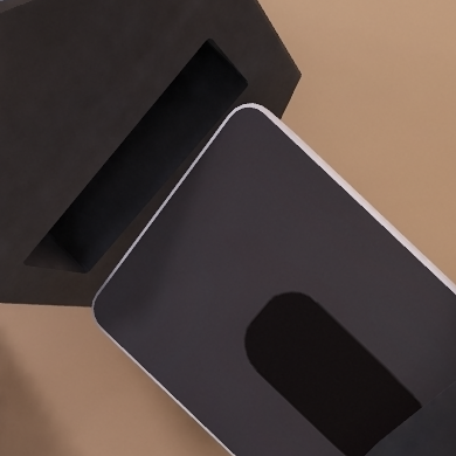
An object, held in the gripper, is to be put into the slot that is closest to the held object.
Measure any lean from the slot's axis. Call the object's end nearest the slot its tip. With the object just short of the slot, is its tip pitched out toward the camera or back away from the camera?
Out toward the camera

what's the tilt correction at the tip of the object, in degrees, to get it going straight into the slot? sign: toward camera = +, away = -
-3°

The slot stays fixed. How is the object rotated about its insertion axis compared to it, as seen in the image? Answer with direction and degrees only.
counterclockwise 5 degrees

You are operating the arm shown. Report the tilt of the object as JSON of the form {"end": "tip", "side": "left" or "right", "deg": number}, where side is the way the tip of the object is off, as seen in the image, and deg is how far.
{"end": "tip", "side": "left", "deg": 2}

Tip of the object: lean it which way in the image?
Right
